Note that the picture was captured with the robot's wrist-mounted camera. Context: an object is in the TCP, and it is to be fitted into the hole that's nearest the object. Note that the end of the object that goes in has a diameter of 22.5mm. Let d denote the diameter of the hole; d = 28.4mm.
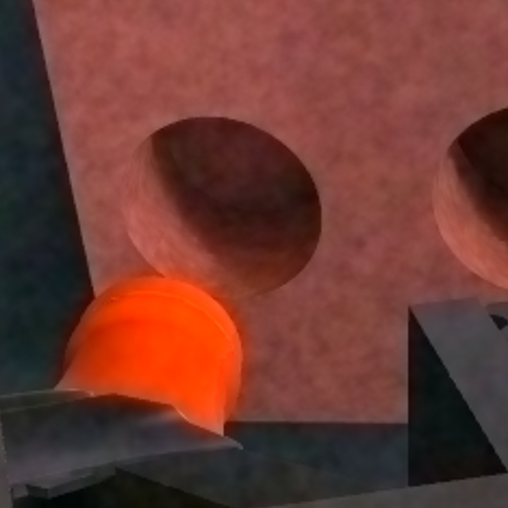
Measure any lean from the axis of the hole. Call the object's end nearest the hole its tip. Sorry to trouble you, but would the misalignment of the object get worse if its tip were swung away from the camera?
Yes

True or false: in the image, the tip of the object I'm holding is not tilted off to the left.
False

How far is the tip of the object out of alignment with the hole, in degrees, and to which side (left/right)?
3.3 degrees, left

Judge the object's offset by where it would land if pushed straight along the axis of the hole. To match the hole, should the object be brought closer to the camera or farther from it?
Farther

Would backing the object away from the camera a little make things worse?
No
